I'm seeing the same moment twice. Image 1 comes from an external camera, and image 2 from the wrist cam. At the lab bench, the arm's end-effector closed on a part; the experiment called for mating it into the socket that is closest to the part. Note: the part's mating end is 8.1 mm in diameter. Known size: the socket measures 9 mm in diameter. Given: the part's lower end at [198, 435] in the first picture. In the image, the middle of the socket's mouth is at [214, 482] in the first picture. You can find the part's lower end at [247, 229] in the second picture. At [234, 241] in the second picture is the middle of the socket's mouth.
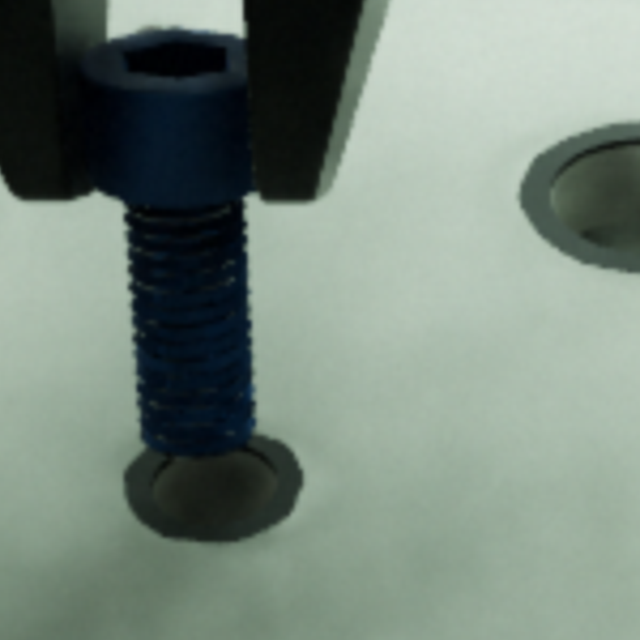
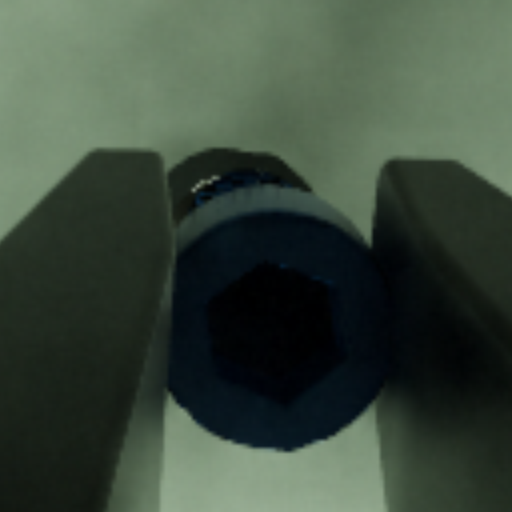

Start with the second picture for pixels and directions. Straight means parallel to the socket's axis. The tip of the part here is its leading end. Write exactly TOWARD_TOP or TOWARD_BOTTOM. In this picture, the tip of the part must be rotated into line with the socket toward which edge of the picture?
TOWARD_BOTTOM

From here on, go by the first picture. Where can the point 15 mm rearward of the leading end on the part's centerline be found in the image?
[186, 241]

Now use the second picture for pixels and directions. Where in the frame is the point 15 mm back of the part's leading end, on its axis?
[260, 278]

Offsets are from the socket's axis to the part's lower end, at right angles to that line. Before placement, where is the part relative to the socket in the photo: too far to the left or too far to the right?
It's too far to the right.

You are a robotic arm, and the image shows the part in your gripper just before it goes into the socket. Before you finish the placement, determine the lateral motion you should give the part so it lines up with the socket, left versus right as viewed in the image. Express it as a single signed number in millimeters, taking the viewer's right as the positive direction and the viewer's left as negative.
-0.6 mm

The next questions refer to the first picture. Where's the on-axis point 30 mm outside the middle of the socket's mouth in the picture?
[176, 136]

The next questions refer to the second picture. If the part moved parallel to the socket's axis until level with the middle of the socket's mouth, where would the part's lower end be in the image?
[243, 231]

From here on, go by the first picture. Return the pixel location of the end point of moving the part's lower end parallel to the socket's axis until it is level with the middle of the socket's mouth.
[204, 489]

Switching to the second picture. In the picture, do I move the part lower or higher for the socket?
Move it lower in the picture.

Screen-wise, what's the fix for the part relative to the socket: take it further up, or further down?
Take it further down on the screen.

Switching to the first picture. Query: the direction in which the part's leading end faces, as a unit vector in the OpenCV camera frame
[-0.04, 0.87, 0.50]
